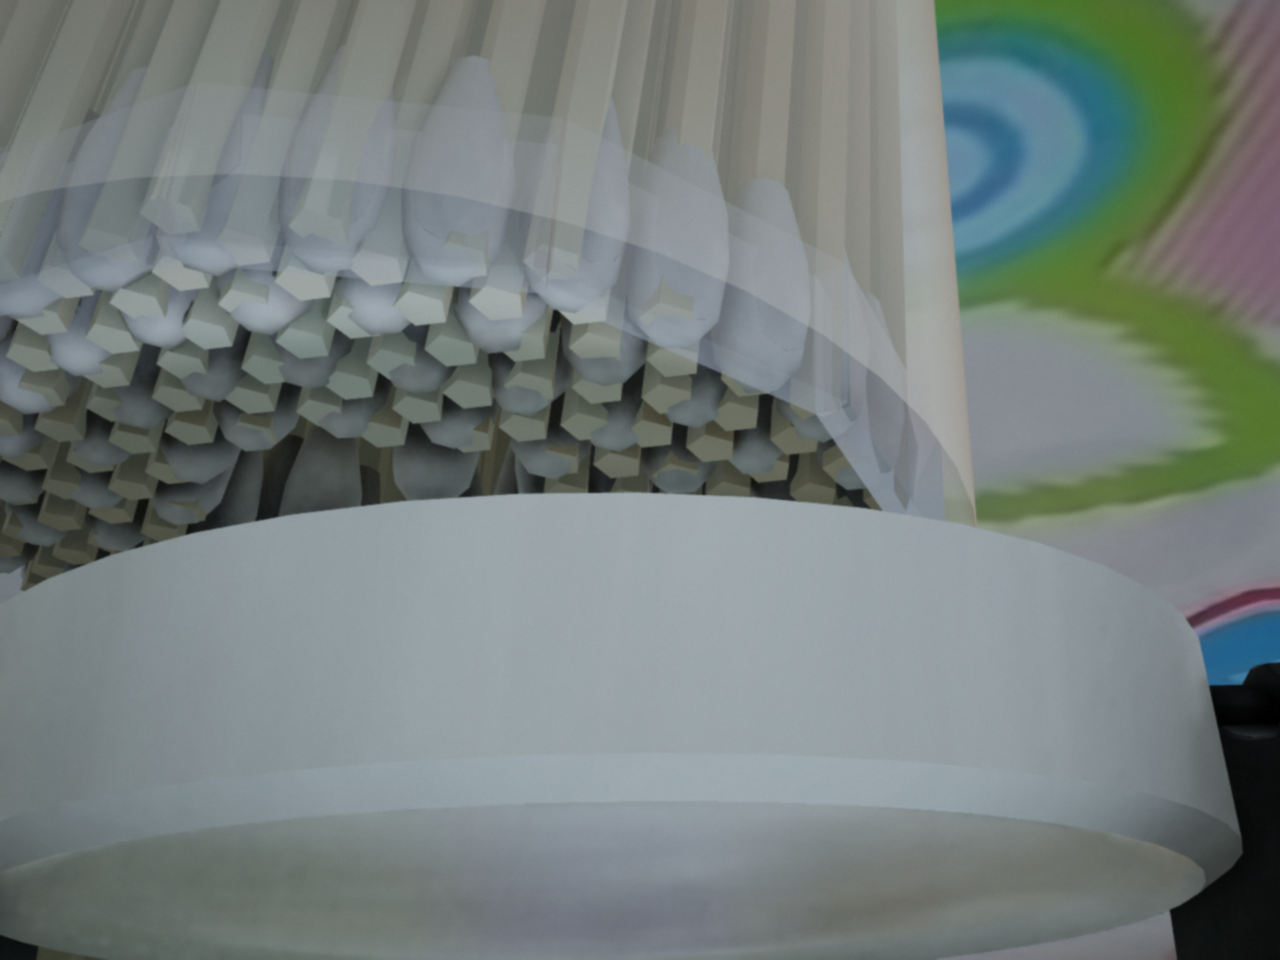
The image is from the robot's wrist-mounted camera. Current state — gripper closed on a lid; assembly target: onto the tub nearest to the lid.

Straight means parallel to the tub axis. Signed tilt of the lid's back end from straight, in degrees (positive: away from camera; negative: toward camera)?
+5°
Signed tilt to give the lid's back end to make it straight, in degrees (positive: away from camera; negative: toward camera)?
-5°
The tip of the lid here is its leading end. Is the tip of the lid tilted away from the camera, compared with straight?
No
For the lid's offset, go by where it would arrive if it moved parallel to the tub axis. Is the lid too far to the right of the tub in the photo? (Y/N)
Y
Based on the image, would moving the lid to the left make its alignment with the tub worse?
No
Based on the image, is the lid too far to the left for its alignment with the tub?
No
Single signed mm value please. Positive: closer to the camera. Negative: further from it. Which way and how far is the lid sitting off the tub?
-1
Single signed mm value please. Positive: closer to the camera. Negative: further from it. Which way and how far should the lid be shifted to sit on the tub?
1
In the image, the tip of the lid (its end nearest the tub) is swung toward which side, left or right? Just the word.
left
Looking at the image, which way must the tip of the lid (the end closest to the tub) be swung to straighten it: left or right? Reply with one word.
right
